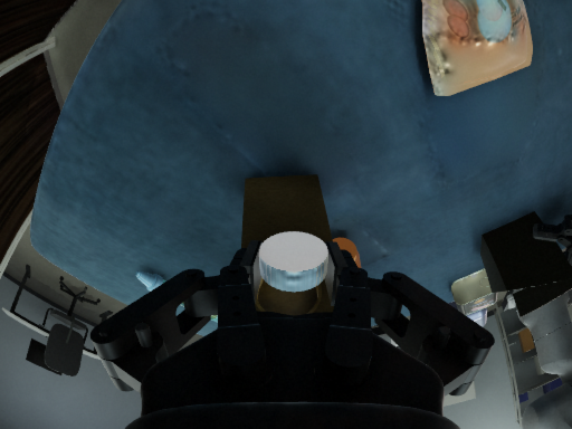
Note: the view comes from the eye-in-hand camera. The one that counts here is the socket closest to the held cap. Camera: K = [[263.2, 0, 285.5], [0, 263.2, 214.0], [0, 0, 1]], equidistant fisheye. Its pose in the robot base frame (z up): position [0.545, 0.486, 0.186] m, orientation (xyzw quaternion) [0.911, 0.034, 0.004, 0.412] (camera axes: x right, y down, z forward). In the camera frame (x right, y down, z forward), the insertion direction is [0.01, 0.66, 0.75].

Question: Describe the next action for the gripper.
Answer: Tilt the held cap's rear end 21° toward the camera, pivoting on its leading end. Move the held cap 4 mm left and 4 mm toward the camera. Then guide it straight in.
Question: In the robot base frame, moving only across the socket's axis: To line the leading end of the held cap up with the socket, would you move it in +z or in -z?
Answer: +z
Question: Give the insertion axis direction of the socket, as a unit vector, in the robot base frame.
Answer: [0.08, -1.00, 0.00]
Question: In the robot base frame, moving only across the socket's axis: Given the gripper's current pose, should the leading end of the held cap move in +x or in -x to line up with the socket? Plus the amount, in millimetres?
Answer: 4 mm -x
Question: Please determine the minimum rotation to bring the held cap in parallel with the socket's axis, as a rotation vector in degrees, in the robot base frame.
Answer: [21, 2, 0]
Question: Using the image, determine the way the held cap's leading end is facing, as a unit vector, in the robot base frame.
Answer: [0.07, -0.93, 0.35]
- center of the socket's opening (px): (287, 290)
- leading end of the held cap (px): (293, 268)
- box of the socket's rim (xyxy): [256, 264, 318, 319]
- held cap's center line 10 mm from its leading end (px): (293, 254)
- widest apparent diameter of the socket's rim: 62 px
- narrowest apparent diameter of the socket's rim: 55 px
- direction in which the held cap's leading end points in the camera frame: [0.00, 0.88, 0.47]
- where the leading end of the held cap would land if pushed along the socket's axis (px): (293, 284)
